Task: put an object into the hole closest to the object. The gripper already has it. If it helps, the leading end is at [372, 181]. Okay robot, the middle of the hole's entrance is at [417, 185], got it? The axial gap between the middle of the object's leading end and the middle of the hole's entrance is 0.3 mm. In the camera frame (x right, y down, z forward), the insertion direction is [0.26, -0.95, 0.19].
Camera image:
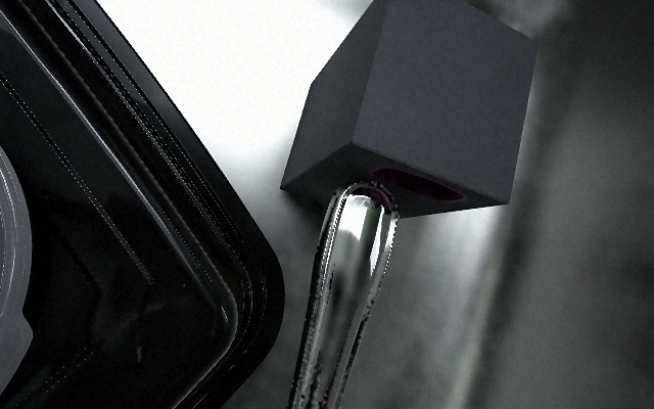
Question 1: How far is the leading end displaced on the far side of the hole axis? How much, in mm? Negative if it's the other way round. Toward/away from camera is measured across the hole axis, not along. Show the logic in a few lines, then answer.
Leading end at [372, 181], hole at [417, 185]
Gap along the axis ≈ 0.3 mm
Pushed straight in, it lands at [372, 180]
Its miss has a component of 5.0 px away from the camera
Scale that way ≈ 1.02 px/mm
Offset = 5.0 / 1.02 = 4.9 mm
Answer: 4.9
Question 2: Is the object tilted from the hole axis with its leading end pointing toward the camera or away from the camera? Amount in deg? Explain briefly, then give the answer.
If it were straight, the object would be seen about 74° from end-on
It's seen about 71° from end-on
Its rear end leans 74 - 71 = 3° toward the camera, so its leading end points away from the camera
Answer: away, 3°
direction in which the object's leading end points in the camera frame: [0.27, -0.93, 0.25]
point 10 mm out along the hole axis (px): [409, 221]
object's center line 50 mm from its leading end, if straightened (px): [326, 361]
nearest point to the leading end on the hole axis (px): [417, 186]
